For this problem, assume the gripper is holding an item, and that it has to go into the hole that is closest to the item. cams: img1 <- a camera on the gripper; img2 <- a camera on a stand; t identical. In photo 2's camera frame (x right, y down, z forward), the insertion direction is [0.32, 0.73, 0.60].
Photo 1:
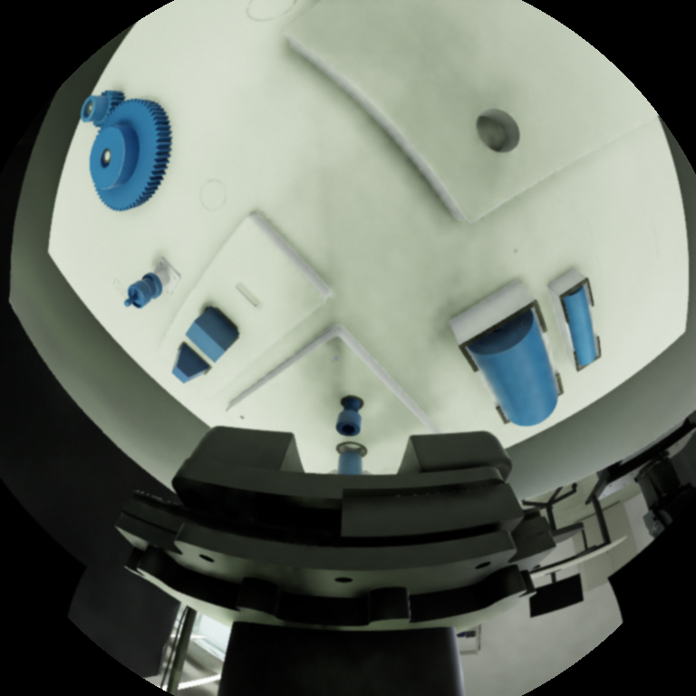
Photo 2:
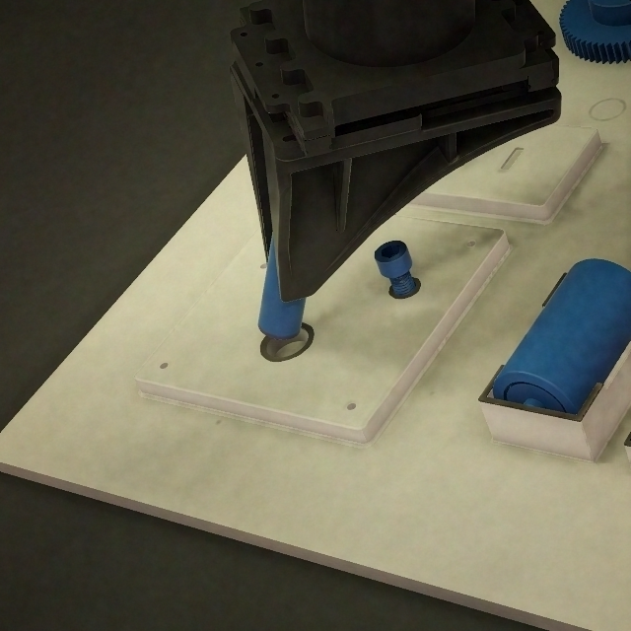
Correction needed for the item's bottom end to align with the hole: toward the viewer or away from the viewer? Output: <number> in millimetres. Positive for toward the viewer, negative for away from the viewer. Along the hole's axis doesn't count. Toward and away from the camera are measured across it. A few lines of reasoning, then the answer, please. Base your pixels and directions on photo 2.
Photo 2: leading end at (279, 327), hole at (287, 341)
Photo 1: leading end at (350, 460), hole at (351, 450)
Let g be the gap along the axis, d the offset away from photo 2's camera, and s the offset to the right in photo 2
s ≈ -0.5 mm
In photo 2 it looks 6.2 mm out along the axis: 0.79 g + 0.61 d = 6.2
In photo 1 it looks -0.2 mm across the axis (right is positive): -1.0 d - 0.07 s = -0.2
Solving: g = 7.7 mm, d = 0.2 mm
=> 0.2
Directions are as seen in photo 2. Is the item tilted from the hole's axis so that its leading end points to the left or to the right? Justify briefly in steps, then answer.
Leading end at (279, 327)
10 mm back along its center line: (282, 306)
If it were straight, that would be at (270, 307)
The difference has a component of 11.9 px to the right
At about 2.68 px/mm, that's 11.9 / 2.68 = 4.4 mm
Its back end leans asin(4.4 / 10) = 26° that way, so its leading end points to the left
=> left
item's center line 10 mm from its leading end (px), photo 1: (350, 468)
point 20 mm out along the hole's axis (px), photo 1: (348, 475)
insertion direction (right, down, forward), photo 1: [0.13, -0.57, 0.81]
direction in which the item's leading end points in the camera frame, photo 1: [0.02, -0.16, 0.99]
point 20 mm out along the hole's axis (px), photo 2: (269, 302)
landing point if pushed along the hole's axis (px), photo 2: (285, 341)
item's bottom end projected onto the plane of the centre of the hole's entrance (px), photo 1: (351, 450)
